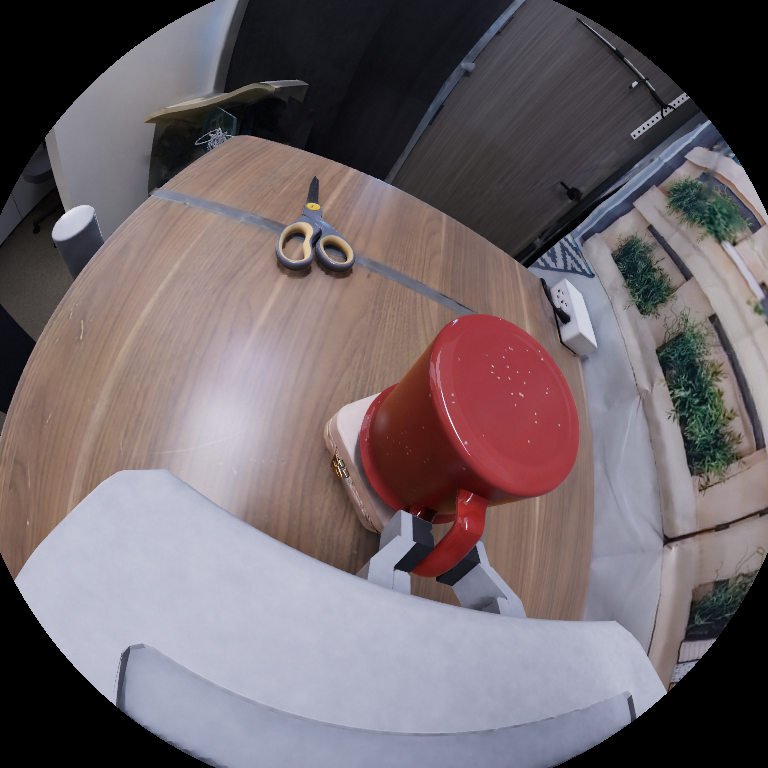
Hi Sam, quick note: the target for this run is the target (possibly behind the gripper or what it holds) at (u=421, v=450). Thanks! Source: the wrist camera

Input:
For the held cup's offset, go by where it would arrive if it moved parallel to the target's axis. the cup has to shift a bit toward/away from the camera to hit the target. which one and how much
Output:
away, 8.9 mm

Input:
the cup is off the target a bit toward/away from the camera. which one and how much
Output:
toward, 8.9 mm

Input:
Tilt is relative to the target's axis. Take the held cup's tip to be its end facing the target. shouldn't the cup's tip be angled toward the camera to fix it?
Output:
yes

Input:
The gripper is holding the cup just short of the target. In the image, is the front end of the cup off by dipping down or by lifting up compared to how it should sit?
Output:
down

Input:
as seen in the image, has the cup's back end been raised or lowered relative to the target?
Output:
it's been raised.
